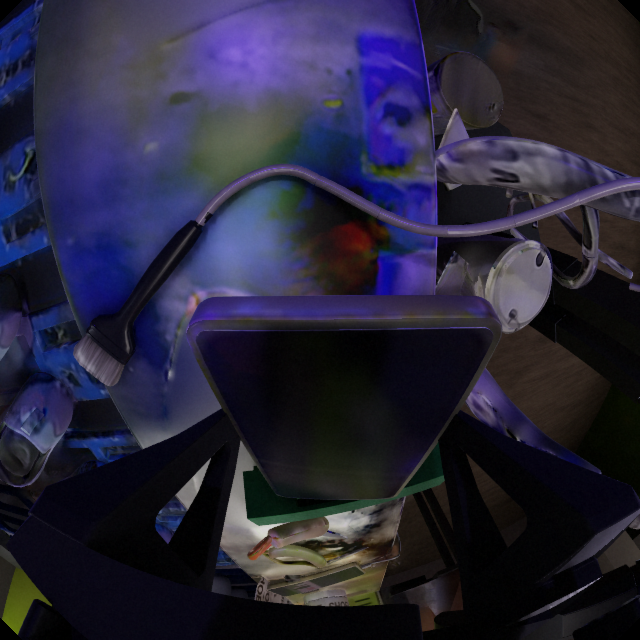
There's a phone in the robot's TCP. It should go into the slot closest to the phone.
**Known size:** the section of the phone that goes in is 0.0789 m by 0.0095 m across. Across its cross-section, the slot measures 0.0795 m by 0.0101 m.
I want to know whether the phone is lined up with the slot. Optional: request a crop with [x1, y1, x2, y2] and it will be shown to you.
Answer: [150, 290, 450, 590]
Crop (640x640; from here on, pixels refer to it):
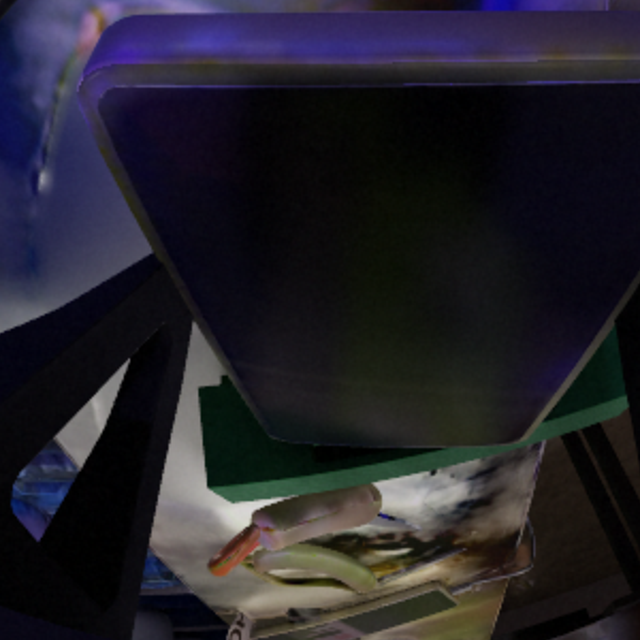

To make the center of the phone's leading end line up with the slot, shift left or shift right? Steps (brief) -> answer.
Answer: Leading end at [397, 434], slot at [435, 424]
Gap along the axis ≈ 0.1 mm
Pushed straight in, it lands at [397, 434]
Its miss has a component of 38.6 px left
Scale that way ≈ 3.21 px/mm
Offset = 38.6 / 3.21 = 12.0 mm
Answer: Right

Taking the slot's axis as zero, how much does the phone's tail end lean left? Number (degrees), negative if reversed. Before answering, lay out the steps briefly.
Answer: Leading end at [397, 434]
50 mm back along its center line: [401, 386]
If it were straight, that would be at [398, 388]
The difference has a component of 2.9 px right
At about 4.13 px/mm, that's 2.9 / 4.13 = 0.7 mm
Its tail end leans asin(0.7 / 50) = 1° that way, so its leading end points left
Answer: -1

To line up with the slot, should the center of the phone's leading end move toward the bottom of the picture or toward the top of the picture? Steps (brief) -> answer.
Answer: Leading end at [397, 434], slot at [435, 424]
Gap along the axis ≈ 0.1 mm
Pushed straight in, it lands at [397, 434]
Its miss has a component of 8.3 px toward the bottom of the picture
Scale that way ≈ 2.96 px/mm
Offset = 8.3 / 2.96 = 2.8 mm
Answer: Up

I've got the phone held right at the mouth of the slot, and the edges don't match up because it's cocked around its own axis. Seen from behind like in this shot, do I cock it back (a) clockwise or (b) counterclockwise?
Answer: b

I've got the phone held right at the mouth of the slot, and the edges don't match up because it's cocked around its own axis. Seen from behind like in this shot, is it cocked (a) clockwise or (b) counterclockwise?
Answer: a

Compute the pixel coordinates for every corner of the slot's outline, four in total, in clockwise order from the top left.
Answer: [307, 434], [549, 379], [559, 406], [312, 464]

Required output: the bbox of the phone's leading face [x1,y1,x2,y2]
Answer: [284, 415, 510, 446]

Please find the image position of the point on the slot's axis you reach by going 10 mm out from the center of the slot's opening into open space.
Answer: [437, 416]

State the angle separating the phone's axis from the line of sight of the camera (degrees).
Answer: 14

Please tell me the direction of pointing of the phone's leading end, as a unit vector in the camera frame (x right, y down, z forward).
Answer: [0.03, 0.73, 0.68]
